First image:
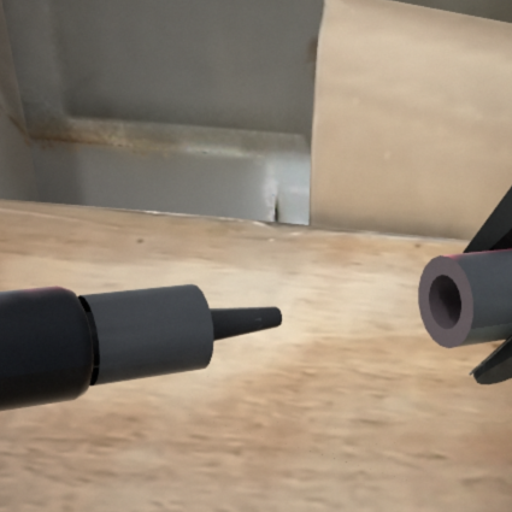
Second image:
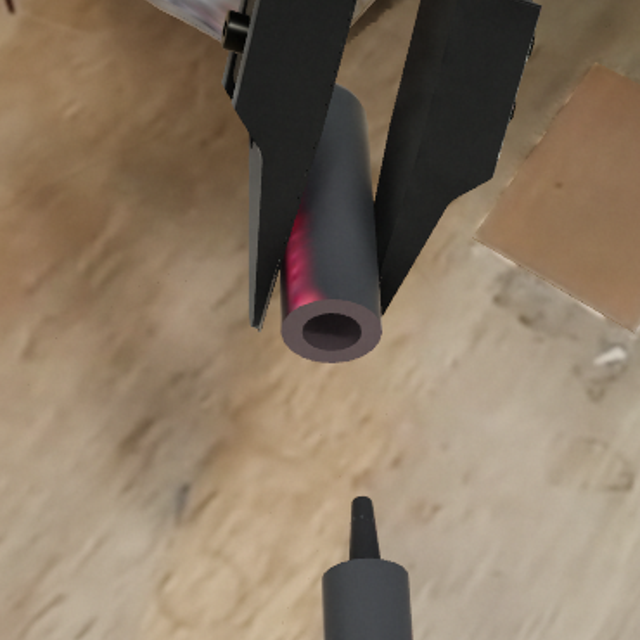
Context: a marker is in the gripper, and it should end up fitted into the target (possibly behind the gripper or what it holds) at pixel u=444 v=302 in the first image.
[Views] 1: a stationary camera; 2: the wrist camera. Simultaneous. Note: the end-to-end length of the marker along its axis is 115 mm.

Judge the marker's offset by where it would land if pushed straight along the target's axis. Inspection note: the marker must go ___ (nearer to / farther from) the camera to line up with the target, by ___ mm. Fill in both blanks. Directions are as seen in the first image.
Farther from, 4.5 mm

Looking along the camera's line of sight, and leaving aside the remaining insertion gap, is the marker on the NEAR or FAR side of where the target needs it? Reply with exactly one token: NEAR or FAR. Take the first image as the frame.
NEAR

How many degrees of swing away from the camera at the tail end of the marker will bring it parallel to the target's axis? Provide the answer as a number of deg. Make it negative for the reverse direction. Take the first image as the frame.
-1
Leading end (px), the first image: (278, 316)
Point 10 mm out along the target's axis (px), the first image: (394, 308)
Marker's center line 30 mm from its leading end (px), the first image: (64, 343)
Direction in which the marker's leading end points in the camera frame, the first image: [0.82, -0.12, 0.56]
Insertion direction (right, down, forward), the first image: [0.82, -0.11, 0.57]
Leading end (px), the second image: (361, 500)
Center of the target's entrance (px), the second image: (331, 332)
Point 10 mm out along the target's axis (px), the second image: (334, 384)
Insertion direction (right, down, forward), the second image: [-0.11, -0.86, 0.49]
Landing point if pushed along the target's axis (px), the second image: (351, 317)
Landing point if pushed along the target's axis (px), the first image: (460, 294)
